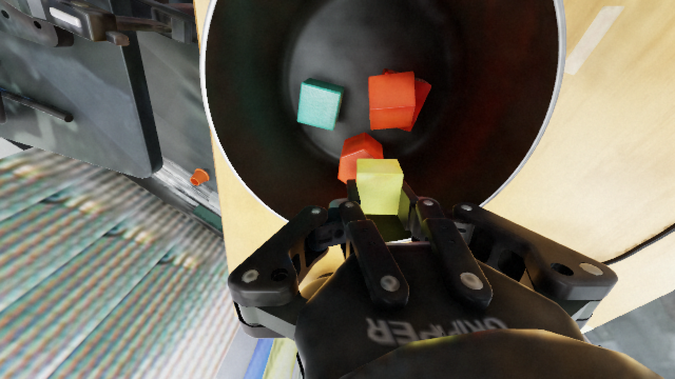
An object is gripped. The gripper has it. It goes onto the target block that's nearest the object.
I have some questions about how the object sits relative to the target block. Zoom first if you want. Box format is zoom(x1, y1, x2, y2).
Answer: zoom(310, 100, 430, 220)
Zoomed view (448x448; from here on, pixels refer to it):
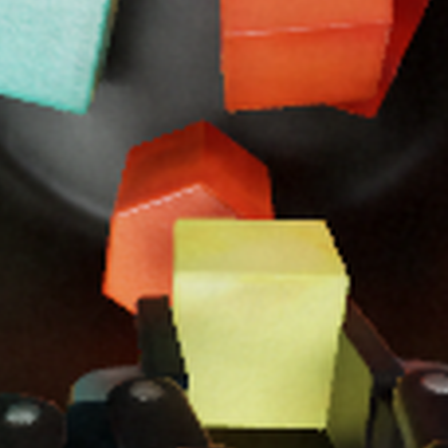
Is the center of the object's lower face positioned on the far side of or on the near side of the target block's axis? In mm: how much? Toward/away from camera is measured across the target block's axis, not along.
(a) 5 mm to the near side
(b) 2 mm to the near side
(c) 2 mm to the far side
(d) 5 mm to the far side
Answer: b
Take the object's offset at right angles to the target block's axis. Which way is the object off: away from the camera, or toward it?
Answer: toward
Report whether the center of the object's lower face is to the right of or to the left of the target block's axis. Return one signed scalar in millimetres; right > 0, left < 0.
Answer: 13
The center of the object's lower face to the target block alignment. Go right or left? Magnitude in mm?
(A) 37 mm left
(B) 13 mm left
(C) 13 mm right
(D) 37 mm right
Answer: B
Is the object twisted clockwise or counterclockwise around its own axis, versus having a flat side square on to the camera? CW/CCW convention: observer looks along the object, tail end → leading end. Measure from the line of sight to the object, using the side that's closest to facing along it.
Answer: clockwise
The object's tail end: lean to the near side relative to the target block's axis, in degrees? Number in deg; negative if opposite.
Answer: 5
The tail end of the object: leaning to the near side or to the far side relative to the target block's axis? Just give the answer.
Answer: near side
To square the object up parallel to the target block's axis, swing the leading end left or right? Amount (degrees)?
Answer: 3° right
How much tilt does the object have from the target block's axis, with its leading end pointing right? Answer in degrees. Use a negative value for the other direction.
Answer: -3
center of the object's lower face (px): (244, 290)
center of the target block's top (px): (186, 266)
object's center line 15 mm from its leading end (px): (249, 323)
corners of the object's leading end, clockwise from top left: (174, 216), (325, 218), (308, 357), (171, 354)
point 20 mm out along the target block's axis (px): (182, 313)
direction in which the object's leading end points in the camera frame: [0.08, -0.49, 0.87]
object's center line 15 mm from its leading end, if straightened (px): (245, 329)
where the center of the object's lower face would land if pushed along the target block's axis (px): (243, 260)
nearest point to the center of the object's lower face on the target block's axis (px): (184, 296)
